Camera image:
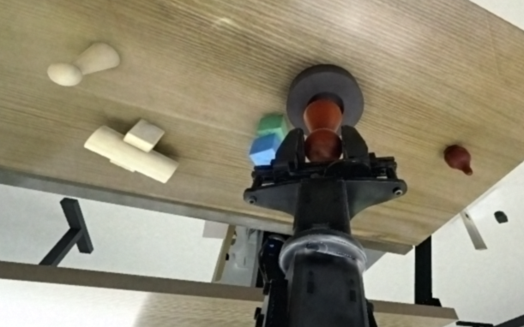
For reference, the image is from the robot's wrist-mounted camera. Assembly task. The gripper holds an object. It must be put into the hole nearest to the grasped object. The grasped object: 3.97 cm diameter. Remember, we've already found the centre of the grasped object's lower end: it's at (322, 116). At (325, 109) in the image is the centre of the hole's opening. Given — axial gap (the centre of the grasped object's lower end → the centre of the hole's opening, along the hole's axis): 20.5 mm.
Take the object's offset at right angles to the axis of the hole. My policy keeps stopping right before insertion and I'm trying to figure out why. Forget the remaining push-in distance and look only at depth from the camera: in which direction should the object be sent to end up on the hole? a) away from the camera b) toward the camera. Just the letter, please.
a
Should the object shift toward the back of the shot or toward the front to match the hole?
Toward the back
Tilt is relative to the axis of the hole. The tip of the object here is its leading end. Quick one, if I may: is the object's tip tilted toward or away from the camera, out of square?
Away
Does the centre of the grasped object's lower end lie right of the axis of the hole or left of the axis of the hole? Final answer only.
left
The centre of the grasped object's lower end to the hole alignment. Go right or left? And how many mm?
right, 4 mm
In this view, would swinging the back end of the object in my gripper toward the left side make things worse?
Yes
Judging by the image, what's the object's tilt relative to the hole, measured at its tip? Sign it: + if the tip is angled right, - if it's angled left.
2.7°
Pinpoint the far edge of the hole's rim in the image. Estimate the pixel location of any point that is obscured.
(327, 124)
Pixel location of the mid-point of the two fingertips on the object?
(322, 138)
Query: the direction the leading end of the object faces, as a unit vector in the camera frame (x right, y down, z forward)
[0.02, -0.51, 0.86]
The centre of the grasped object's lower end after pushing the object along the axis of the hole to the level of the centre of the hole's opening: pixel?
(321, 107)
